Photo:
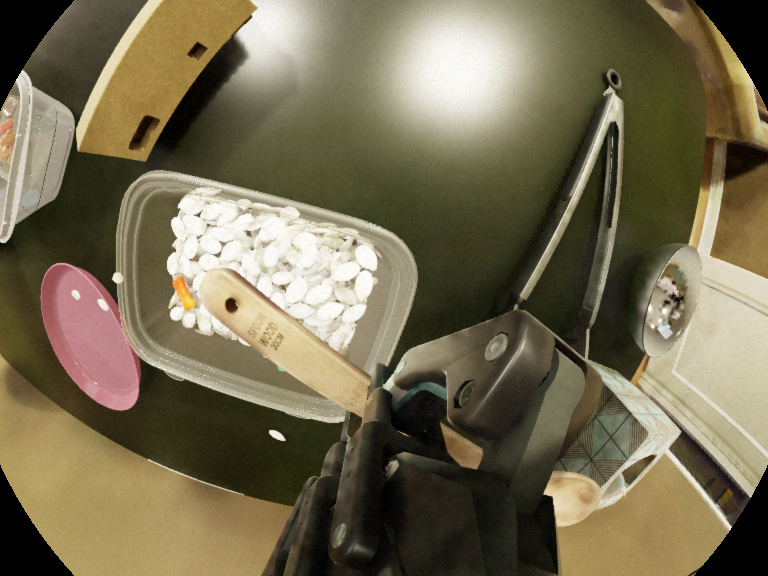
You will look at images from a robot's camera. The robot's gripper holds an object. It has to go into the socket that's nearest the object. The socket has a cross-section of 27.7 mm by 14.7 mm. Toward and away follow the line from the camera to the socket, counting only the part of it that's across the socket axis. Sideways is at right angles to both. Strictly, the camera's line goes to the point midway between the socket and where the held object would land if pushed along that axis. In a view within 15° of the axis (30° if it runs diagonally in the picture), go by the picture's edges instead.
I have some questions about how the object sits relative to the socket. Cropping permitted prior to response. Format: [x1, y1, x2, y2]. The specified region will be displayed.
[0, 70, 430, 500]
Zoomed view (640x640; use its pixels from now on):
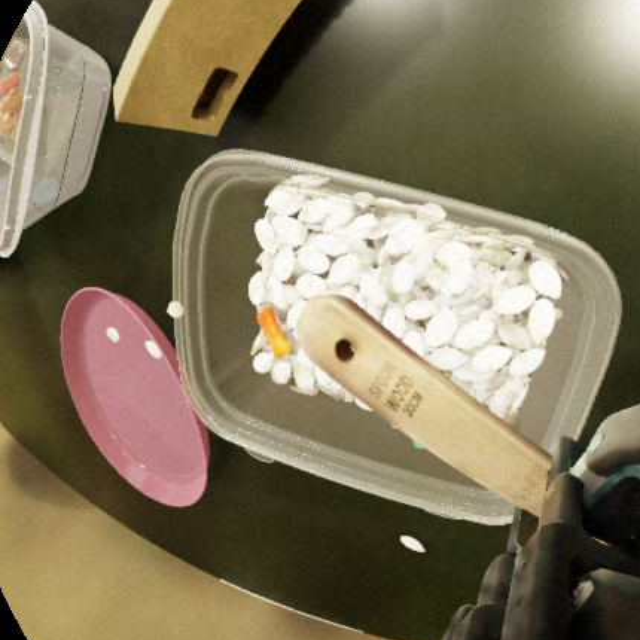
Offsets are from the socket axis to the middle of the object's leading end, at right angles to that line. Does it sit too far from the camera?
Yes.
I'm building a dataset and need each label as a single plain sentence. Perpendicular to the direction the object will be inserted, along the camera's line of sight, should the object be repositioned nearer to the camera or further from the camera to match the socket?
It should be repositioned nearer to the camera.
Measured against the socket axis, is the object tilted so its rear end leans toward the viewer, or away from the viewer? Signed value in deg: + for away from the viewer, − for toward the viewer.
0
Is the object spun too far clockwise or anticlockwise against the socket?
clockwise
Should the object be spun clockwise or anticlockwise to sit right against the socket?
anticlockwise
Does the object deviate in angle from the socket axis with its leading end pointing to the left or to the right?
left
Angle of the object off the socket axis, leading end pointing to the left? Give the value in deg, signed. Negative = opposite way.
15
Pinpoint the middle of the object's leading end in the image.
[306, 309]
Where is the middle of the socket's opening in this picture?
[213, 95]
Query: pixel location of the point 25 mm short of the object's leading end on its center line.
[362, 356]
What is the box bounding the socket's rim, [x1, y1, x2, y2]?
[188, 66, 240, 122]
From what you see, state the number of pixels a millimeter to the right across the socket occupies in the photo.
2.1
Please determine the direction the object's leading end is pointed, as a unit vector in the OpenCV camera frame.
[-0.81, -0.58, -0.06]
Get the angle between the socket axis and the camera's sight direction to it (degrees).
34
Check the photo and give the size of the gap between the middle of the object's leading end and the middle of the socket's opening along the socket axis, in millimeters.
125.3
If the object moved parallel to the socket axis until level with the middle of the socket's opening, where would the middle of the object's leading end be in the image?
[205, 106]
